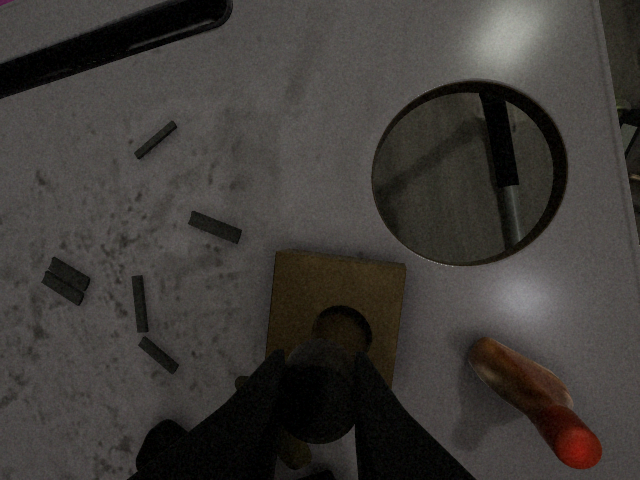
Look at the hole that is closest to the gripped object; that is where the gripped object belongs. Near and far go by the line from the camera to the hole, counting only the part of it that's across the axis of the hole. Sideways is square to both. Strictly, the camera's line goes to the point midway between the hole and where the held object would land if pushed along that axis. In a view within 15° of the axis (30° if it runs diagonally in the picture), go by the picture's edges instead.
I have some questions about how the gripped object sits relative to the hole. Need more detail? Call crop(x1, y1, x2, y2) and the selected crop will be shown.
crop(210, 250, 400, 440)
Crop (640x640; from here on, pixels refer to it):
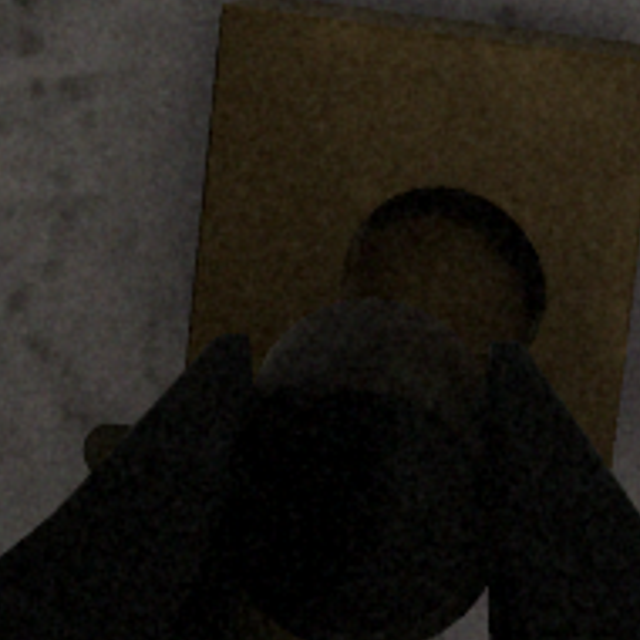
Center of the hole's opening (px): (441, 288)
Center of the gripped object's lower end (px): (371, 415)
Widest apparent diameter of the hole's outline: 211 px
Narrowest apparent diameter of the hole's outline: 196 px
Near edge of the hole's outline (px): (484, 198)
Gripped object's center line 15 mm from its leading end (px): (364, 489)
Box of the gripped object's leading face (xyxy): [251, 297, 491, 534]
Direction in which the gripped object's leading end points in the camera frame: [0.04, -0.02, 1.00]
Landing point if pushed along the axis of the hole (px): (423, 307)
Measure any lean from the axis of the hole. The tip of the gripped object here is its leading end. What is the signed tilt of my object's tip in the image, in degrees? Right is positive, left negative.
-9°
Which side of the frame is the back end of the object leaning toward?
Right
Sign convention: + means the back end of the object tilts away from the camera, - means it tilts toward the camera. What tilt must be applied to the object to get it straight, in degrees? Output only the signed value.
+5
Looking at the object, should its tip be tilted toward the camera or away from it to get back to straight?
toward
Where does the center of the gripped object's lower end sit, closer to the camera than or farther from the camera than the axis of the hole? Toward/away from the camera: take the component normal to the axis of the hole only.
Farther
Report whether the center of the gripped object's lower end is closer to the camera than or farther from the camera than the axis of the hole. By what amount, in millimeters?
Farther, 3 mm
